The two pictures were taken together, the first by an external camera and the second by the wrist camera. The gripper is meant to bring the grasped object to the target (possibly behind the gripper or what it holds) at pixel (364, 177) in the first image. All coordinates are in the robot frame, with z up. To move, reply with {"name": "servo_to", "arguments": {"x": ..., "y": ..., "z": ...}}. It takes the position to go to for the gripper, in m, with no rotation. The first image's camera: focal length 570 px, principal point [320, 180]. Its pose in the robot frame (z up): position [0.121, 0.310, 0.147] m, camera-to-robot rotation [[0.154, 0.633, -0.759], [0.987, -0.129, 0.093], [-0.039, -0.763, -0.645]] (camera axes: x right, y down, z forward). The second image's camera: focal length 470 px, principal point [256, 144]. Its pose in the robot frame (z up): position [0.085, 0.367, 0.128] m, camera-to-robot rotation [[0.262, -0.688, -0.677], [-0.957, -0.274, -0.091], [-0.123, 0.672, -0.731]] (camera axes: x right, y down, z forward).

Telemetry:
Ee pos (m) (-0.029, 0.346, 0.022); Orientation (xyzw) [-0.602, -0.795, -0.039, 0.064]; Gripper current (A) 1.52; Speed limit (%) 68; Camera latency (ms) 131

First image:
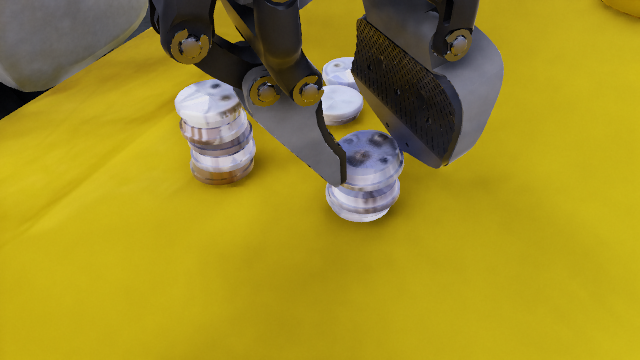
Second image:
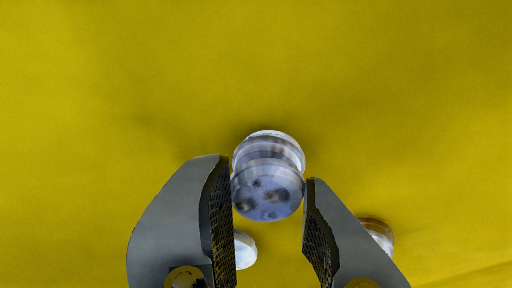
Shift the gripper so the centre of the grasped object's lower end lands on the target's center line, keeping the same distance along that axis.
{"name": "servo_to", "arguments": {"x": -0.032, "y": 0.346, "z": 0.022}}
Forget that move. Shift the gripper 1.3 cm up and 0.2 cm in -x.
{"name": "servo_to", "arguments": {"x": -0.031, "y": 0.346, "z": 0.035}}
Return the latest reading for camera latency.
131 ms
